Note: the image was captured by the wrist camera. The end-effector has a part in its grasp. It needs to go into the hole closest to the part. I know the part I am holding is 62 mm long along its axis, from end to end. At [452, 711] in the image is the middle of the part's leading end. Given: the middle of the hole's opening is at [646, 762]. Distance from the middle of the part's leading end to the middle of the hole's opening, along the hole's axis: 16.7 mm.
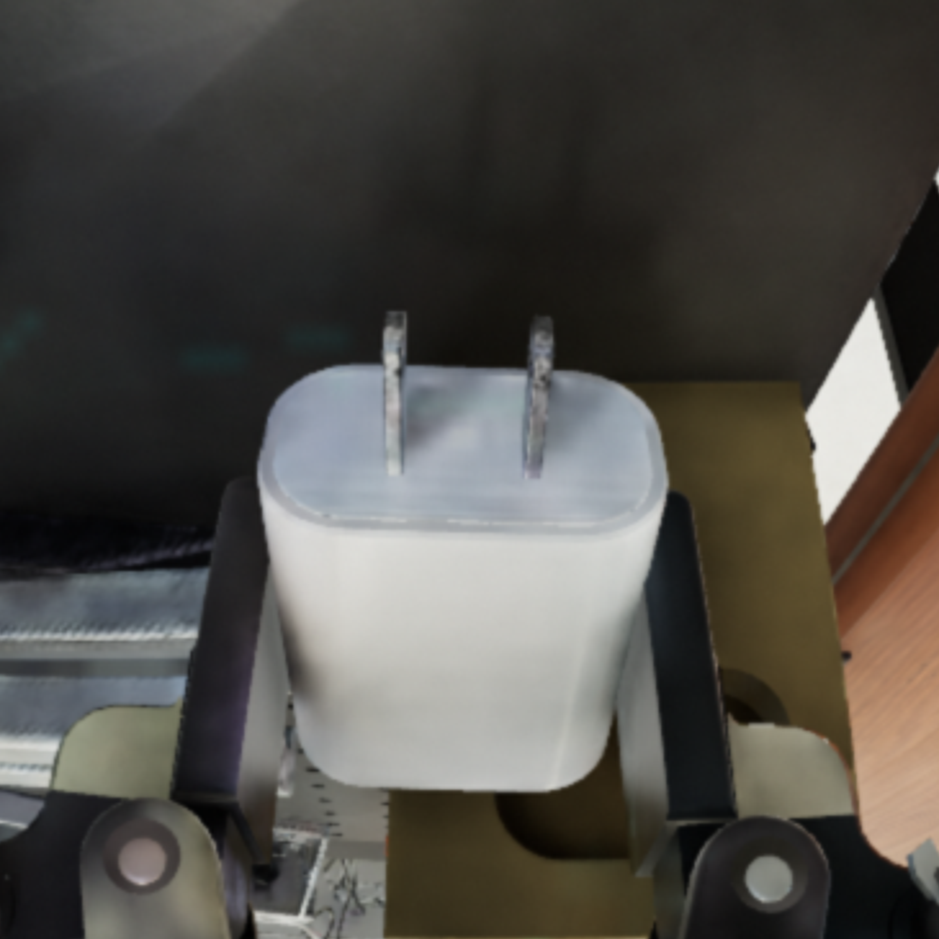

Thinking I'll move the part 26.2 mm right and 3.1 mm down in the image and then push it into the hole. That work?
No. Swing the part's back end 4° left and 16° down in the image, pivoting on its leading end. Then make that move, and push it straight in.
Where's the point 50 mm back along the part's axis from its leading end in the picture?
[464, 418]
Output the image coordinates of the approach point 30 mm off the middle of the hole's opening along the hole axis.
[674, 697]
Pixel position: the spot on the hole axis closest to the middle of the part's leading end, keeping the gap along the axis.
[660, 729]
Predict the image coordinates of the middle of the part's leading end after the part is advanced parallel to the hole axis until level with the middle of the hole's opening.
[459, 746]
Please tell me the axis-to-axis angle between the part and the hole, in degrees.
16°
